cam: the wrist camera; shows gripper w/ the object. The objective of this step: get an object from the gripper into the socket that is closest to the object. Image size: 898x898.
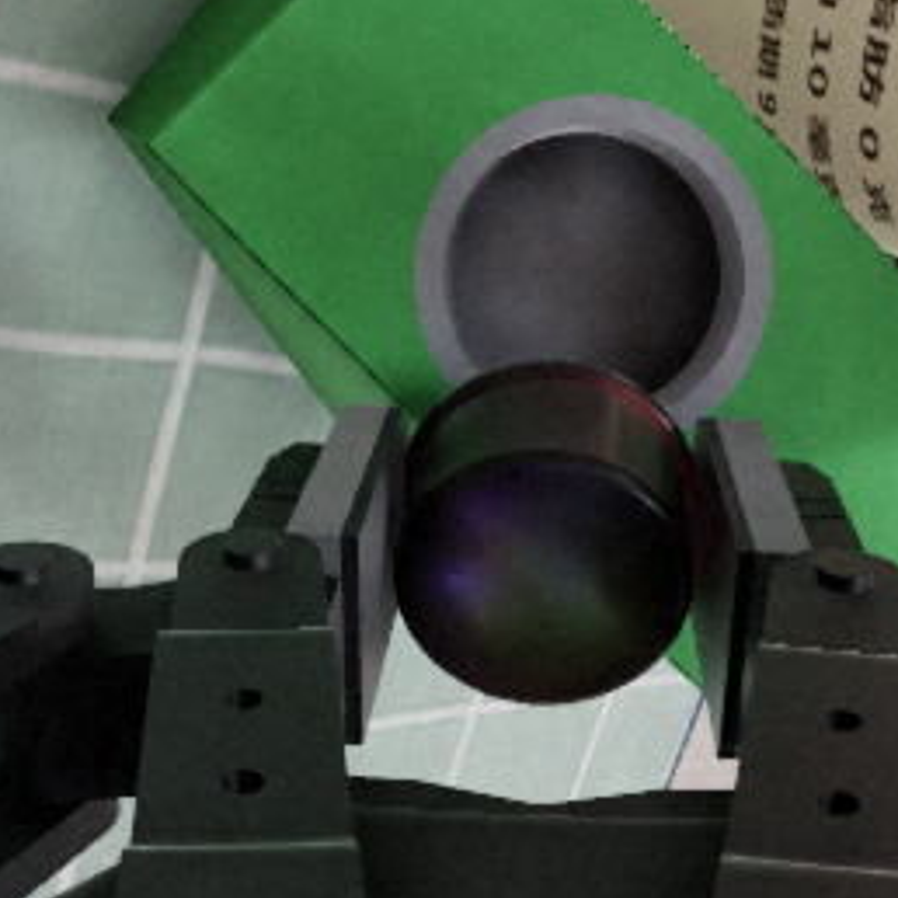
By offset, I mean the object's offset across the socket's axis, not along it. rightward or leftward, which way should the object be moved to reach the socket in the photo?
rightward
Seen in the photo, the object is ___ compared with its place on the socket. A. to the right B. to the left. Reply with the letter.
B
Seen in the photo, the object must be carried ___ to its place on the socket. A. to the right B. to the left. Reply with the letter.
A
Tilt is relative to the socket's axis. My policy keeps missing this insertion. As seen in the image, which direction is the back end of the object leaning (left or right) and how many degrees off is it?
Left, 8 degrees
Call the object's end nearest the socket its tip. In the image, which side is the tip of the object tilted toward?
Right
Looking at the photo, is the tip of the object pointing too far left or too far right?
It's pointing too far right.
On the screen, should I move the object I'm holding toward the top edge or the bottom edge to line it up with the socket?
top
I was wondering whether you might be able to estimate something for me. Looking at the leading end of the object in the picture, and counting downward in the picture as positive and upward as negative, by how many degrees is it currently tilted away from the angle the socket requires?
-18°
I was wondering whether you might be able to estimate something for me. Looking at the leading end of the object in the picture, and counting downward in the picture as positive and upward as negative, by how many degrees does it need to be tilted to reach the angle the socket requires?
+18°
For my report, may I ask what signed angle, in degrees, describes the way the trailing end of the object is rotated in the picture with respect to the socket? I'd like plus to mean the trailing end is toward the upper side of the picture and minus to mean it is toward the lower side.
-18°
